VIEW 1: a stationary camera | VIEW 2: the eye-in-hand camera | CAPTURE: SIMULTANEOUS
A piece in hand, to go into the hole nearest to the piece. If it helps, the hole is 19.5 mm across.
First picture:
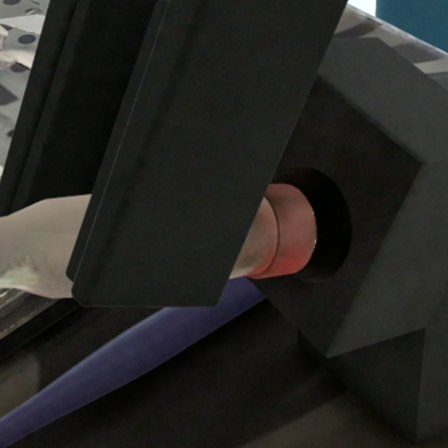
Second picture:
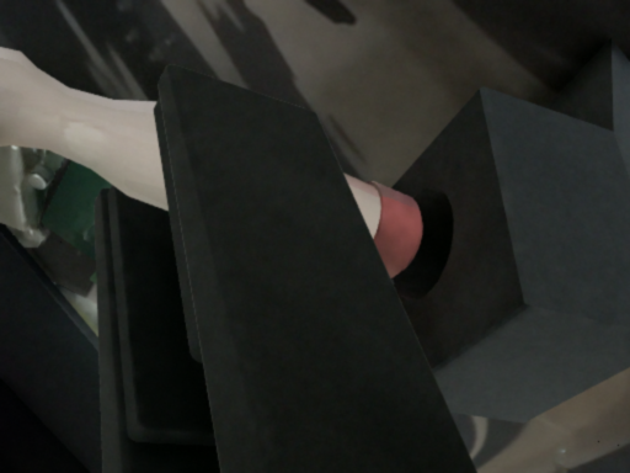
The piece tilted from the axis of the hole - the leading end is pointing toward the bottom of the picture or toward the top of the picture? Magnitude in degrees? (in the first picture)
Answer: 5° down

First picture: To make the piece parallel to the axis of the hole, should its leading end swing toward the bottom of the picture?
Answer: no

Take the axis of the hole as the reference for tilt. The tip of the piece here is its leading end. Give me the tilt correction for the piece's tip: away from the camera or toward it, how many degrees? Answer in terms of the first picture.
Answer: Away from the camera, 6°

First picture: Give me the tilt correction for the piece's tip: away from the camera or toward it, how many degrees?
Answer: Away from the camera, 6°

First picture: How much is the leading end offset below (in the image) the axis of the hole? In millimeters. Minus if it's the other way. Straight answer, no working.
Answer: 0.2

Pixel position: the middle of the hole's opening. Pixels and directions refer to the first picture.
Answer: (306, 224)

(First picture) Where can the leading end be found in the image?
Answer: (292, 228)

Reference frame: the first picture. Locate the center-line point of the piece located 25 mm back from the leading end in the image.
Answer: (168, 238)

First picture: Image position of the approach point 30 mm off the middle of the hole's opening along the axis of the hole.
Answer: (173, 249)

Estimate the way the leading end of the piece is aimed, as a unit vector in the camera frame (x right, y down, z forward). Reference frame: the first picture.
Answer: [0.75, -0.02, 0.66]

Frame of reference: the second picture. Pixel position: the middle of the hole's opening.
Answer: (420, 243)

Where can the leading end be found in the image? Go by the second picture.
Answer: (400, 239)

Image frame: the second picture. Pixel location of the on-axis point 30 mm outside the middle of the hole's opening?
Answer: (255, 203)

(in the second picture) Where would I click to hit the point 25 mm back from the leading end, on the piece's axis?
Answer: (270, 193)

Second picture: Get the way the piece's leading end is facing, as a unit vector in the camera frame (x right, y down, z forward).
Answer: [0.85, 0.28, 0.45]

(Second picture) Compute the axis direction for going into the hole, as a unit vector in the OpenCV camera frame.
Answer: [0.91, 0.21, 0.37]

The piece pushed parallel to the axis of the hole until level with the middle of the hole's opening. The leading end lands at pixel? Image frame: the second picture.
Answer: (419, 244)

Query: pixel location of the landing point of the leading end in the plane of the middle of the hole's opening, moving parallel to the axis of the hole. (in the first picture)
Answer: (307, 225)
